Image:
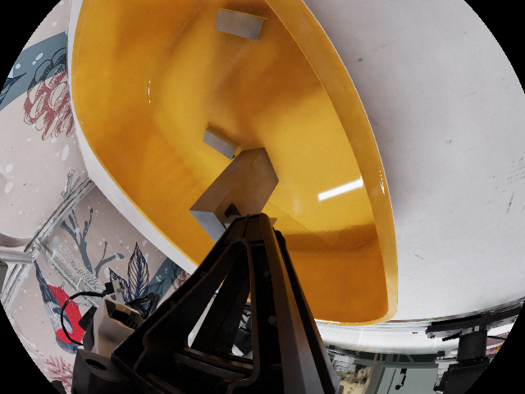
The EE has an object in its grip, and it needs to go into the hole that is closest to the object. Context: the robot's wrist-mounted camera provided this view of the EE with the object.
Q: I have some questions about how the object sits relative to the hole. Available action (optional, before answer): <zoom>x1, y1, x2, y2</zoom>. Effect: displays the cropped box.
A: <zoom>210, 180, 310, 280</zoom>
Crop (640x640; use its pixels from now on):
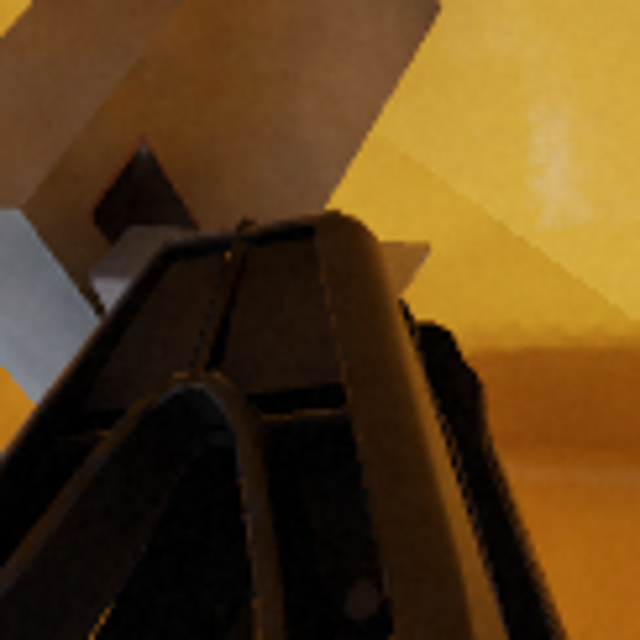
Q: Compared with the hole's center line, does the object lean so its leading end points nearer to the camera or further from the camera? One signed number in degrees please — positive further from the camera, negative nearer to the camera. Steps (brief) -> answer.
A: If it were straight, the object would be seen about 48° from end-on
It's seen about 49° from end-on
Its back end leans 49 - 48 = 1° further from the camera, so its leading end points nearer to the camera
Answer: -1
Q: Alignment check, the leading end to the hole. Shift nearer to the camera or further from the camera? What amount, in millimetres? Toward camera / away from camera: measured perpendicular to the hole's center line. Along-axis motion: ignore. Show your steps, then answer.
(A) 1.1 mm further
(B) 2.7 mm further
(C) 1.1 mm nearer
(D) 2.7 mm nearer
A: Leading end at [141, 311], hole at [160, 242]
Gap along the axis ≈ 1.2 mm
Pushed straight in, it lands at [130, 310]
Its miss has a component of 22.3 px nearer to the camera
Scale that way ≈ 8.34 px/mm
Offset = 22.3 / 8.34 = 2.7 mm
Answer: B
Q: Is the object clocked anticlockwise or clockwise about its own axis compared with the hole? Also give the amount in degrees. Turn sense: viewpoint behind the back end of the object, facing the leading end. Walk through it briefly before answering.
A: Across its leading end, its midline runs from [120, 337] to [162, 287]
Matched to the hole, that would run from [123, 341] to [159, 283]
So it's rolled about 8° clockwise
Answer: clockwise, 8°
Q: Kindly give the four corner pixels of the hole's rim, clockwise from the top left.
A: [144, 139], [223, 266], [177, 340], [89, 215]
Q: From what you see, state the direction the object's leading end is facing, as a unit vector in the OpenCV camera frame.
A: [-0.84, 0.01, 0.54]
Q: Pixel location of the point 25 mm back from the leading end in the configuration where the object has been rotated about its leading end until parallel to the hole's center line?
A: [416, 349]
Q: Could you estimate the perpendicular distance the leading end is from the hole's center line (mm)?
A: 6.3 mm
